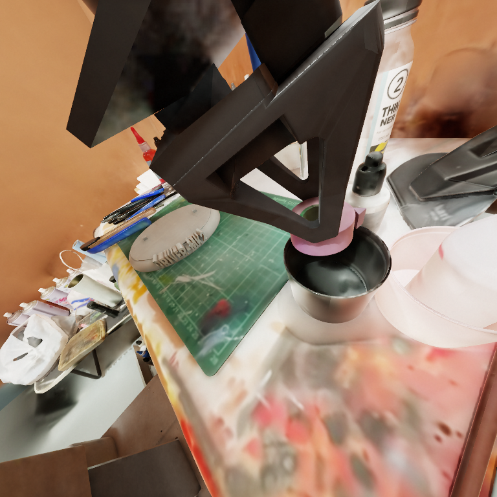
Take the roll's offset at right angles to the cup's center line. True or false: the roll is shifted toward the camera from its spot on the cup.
False

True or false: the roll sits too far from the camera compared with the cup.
True

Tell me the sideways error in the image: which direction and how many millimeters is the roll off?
Left, 9 mm

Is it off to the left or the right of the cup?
left

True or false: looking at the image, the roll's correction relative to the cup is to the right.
True
